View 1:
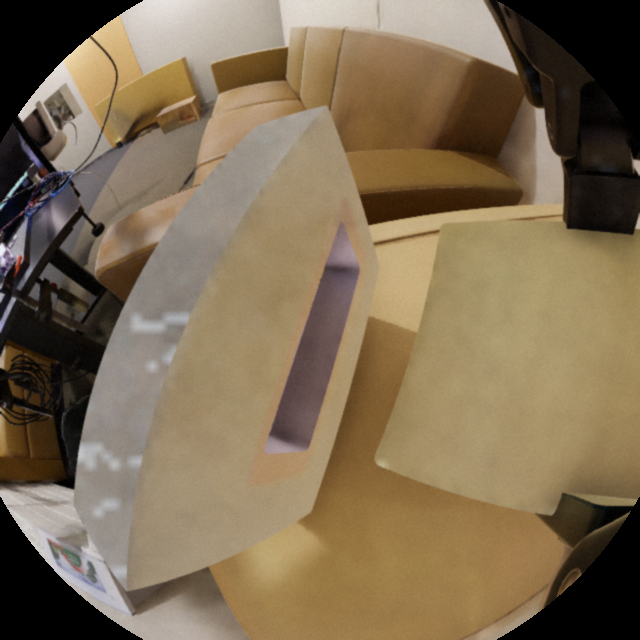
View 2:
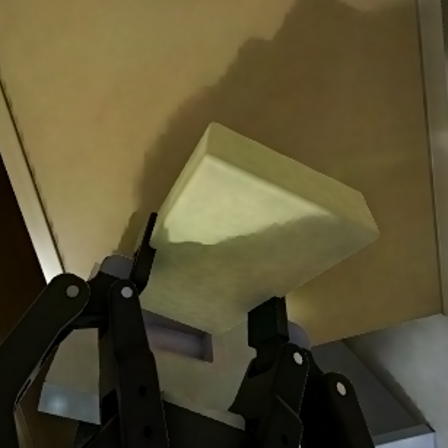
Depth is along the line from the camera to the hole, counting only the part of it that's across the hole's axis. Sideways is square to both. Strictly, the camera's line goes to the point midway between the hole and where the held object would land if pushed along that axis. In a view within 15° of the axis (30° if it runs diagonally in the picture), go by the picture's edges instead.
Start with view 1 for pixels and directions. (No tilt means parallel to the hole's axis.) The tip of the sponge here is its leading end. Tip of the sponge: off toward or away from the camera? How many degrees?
Away, 18°
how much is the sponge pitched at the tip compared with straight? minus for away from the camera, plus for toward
-18°
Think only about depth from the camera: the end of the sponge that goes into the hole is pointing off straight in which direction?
Away from the camera
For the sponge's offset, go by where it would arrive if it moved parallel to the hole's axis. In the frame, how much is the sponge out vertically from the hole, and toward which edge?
3.9 mm, toward the top edge
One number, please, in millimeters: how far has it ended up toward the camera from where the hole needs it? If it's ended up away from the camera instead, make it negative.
+1.3 mm
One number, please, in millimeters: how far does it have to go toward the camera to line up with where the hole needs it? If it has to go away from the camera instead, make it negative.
-1.3 mm
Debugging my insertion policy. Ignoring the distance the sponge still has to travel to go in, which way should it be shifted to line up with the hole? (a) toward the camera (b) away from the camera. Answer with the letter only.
b
